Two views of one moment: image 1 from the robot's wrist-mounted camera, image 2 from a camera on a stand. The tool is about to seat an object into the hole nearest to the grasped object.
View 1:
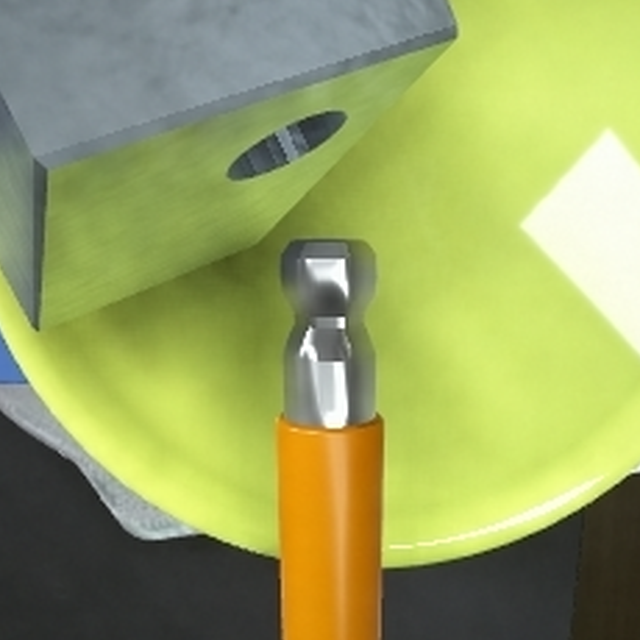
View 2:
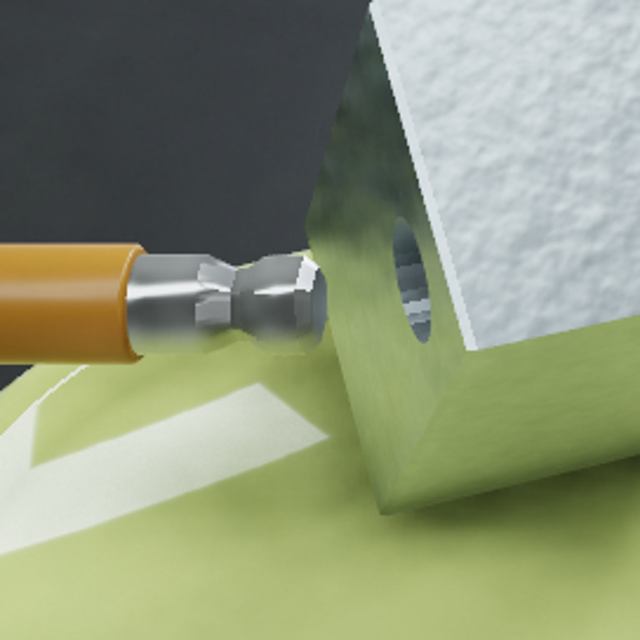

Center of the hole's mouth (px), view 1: [286, 147]
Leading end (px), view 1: [328, 239]
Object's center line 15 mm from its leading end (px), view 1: [329, 461]
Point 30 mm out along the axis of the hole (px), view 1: [475, 567]
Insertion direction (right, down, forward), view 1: [-0.42, -0.89, -0.18]
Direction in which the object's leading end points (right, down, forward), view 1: [0.00, -0.94, -0.33]
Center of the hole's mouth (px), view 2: [411, 280]
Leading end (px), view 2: [321, 305]
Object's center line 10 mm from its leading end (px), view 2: [165, 304]
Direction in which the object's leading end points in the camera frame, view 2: [1.00, 0.00, -0.09]
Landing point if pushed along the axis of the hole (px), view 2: [411, 286]
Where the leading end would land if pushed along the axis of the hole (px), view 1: [287, 148]

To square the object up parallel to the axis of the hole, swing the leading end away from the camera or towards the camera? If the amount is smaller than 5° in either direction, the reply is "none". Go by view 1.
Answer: Away

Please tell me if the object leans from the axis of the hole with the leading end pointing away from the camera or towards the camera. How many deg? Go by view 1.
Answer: 7° towards

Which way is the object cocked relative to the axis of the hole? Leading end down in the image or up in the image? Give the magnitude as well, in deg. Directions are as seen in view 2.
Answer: 12° down

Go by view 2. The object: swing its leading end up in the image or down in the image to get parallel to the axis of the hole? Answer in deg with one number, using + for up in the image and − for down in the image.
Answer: 12
